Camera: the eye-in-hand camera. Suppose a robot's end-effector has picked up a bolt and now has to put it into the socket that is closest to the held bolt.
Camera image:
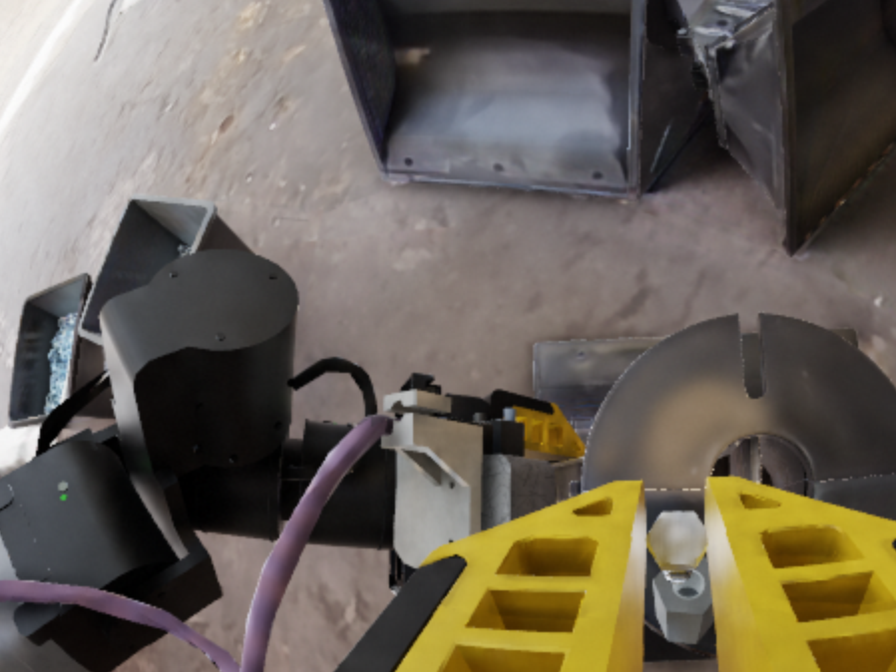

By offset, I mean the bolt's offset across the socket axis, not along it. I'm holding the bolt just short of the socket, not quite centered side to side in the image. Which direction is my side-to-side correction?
Rightward.

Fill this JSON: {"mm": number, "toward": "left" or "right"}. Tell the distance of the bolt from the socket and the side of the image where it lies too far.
{"mm": 3, "toward": "left"}

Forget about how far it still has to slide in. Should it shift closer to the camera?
No

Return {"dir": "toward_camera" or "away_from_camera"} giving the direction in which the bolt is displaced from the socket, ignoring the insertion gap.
{"dir": "toward_camera"}

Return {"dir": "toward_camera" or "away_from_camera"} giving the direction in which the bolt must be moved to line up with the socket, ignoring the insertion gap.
{"dir": "away_from_camera"}

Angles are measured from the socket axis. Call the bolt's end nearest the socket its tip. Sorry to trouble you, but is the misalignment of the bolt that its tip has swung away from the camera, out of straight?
Yes

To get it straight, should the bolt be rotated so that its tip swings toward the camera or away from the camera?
Toward the camera

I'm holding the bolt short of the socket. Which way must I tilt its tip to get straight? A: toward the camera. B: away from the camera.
A
